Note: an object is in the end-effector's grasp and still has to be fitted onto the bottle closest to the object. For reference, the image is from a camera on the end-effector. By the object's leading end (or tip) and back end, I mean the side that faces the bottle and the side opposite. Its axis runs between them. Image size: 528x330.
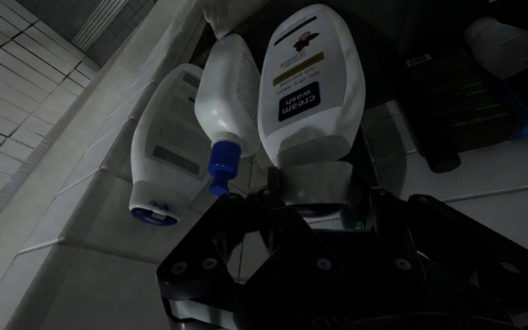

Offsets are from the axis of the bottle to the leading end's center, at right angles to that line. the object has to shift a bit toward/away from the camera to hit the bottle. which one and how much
toward, 2.4 mm
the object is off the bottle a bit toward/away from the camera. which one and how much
away, 2.4 mm
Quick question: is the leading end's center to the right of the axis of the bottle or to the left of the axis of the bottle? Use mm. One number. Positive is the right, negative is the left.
-0.4
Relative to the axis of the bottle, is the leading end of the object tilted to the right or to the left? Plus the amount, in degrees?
Right, 1.1°
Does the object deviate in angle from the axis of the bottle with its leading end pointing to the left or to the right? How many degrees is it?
Right, 1.1°
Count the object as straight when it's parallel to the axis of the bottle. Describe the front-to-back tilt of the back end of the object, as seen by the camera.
Leaning away from the camera
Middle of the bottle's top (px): (309,155)
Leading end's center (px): (309,169)
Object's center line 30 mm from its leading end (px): (311,211)
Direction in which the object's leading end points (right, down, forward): [0.01, -0.97, 0.26]
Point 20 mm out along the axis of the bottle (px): (310,178)
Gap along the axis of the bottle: 11.2 mm
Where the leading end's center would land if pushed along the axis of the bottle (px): (308,157)
